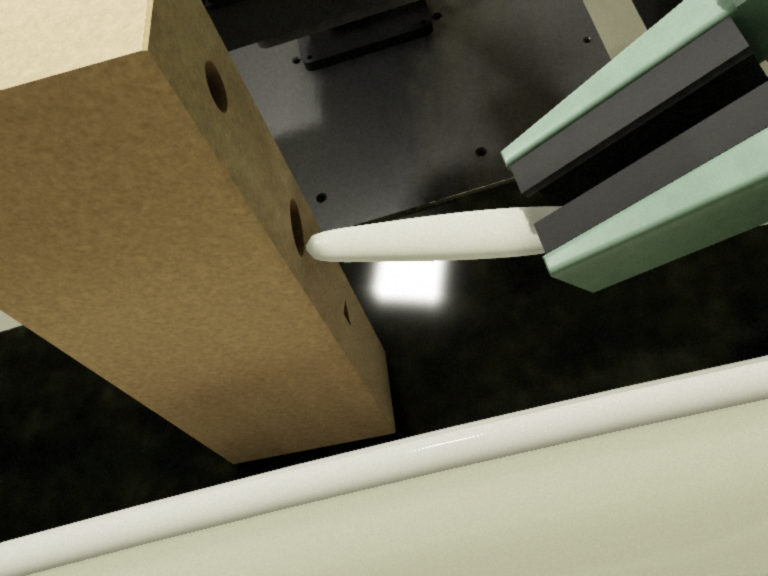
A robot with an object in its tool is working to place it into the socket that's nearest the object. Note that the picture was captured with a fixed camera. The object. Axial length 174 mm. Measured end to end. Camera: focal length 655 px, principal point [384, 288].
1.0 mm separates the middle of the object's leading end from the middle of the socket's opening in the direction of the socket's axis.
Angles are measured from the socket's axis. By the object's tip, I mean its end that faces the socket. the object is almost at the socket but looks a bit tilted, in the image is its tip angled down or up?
its tip is angled up.
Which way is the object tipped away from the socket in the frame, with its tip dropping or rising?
rising
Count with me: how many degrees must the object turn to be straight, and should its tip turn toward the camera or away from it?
16.9 degrees, away from the camera.
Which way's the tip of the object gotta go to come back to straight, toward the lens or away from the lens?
Away
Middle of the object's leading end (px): [306, 247]
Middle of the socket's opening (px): [297, 226]
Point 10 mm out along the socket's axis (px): [341, 216]
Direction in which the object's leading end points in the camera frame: [-0.98, 0.09, -0.18]
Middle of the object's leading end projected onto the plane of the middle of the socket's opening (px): [301, 248]
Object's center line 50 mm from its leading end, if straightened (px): [534, 194]
